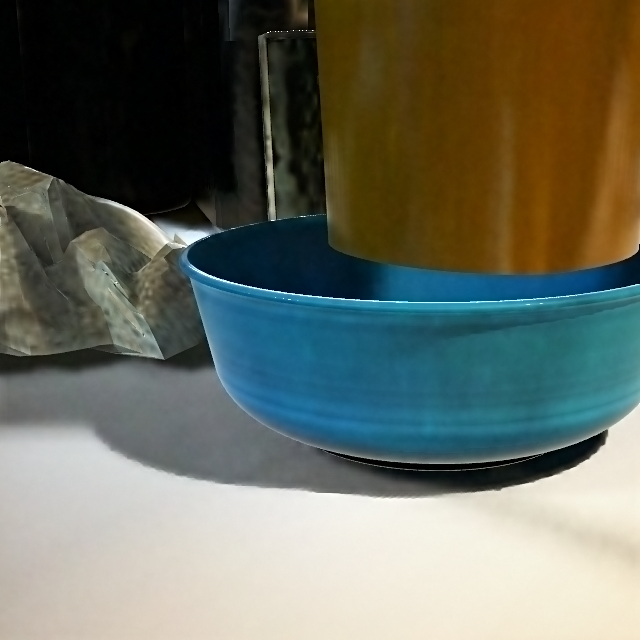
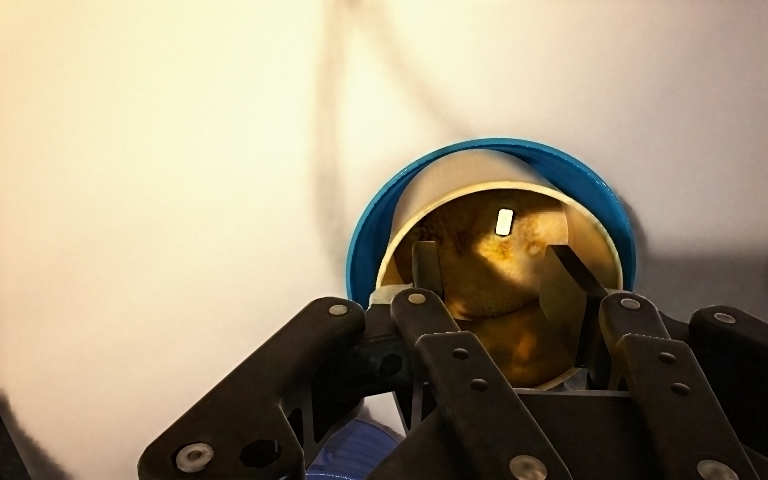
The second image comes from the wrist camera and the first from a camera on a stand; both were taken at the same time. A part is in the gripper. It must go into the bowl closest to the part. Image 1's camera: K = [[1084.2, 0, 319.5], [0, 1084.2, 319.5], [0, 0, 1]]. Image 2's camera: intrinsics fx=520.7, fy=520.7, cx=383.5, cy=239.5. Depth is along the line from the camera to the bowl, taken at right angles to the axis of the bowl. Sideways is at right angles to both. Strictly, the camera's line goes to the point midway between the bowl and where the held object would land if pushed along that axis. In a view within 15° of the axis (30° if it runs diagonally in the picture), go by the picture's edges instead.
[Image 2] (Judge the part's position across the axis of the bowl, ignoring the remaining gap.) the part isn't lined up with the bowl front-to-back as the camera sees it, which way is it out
forward, toward the camera
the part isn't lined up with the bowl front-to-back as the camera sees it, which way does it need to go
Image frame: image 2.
back, away from the camera
